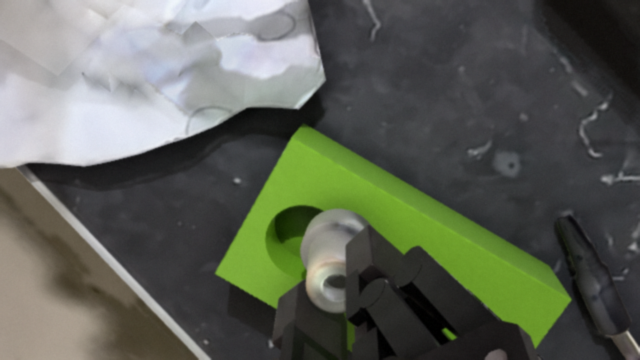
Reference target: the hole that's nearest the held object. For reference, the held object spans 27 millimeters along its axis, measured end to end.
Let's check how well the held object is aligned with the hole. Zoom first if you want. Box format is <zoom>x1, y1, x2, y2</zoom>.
<zoom>230, 120, 470, 360</zoom>
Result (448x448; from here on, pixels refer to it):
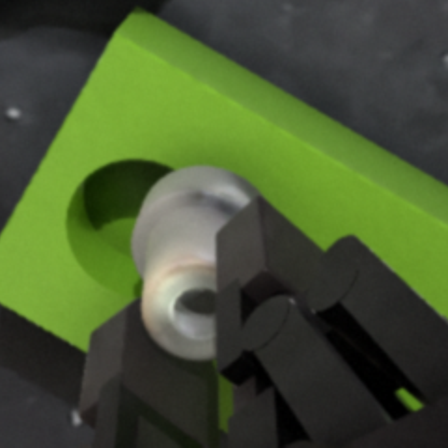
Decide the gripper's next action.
Tilt the held object's back end 8° nearer to the camera, pivoting on its leading end. Shift the held object 9.8 mm to the left and 4.7 mm further from the camera. Then push it straight in.
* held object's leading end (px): (207, 226)
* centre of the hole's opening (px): (139, 229)
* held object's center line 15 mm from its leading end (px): (192, 273)
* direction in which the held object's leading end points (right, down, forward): [0.17, -0.35, 0.92]
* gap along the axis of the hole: 2.8 mm
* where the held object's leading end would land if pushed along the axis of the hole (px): (209, 220)
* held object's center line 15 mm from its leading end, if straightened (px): (200, 260)
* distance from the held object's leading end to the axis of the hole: 10.8 mm
